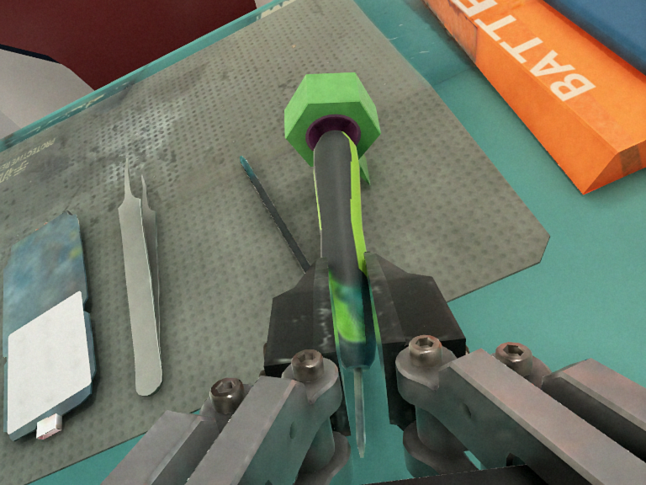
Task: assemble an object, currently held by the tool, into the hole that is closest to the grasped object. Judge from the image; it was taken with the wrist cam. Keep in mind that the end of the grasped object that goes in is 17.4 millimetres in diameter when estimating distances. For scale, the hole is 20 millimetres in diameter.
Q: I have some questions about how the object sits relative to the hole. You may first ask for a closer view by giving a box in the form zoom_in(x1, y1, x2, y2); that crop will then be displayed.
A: zoom_in(210, 90, 430, 310)
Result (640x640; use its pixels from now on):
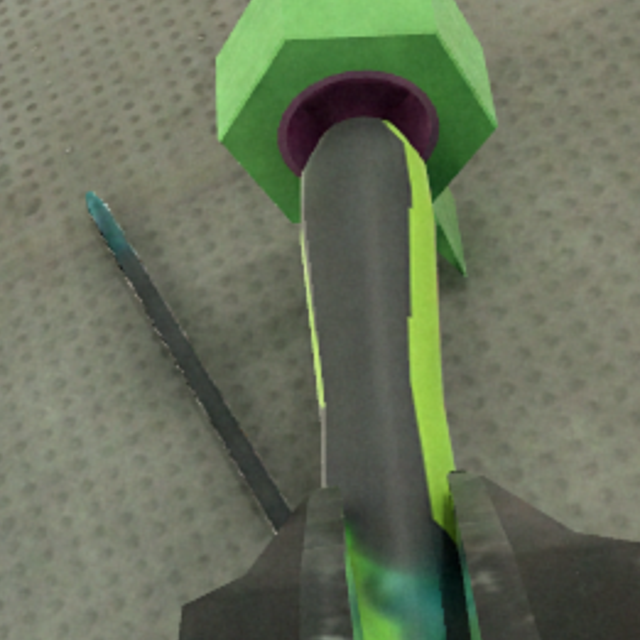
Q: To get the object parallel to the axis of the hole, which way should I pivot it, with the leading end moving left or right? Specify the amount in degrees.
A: left, 1°
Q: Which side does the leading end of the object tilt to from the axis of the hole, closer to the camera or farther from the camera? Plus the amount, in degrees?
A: closer, 1°
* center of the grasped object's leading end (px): (360, 144)
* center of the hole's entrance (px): (358, 135)
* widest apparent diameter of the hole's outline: 146 px
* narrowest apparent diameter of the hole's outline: 110 px
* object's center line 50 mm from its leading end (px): (388, 450)
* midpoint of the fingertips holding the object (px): (393, 499)
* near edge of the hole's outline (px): (352, 77)
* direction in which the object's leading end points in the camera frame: [-0.05, -0.83, 0.55]
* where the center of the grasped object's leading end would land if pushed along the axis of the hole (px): (359, 134)
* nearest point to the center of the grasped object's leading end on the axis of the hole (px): (359, 146)
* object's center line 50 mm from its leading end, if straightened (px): (393, 445)
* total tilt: 1°
